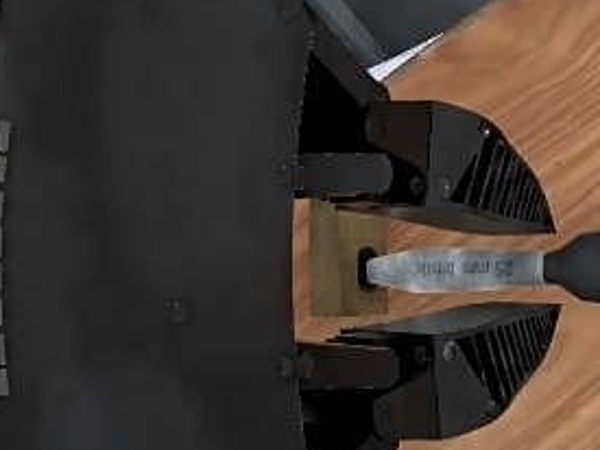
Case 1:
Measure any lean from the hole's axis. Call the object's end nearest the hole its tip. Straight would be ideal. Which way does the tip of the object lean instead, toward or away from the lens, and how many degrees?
Away from the lens, 6°

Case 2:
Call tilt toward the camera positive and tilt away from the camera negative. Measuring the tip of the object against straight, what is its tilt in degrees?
-6°
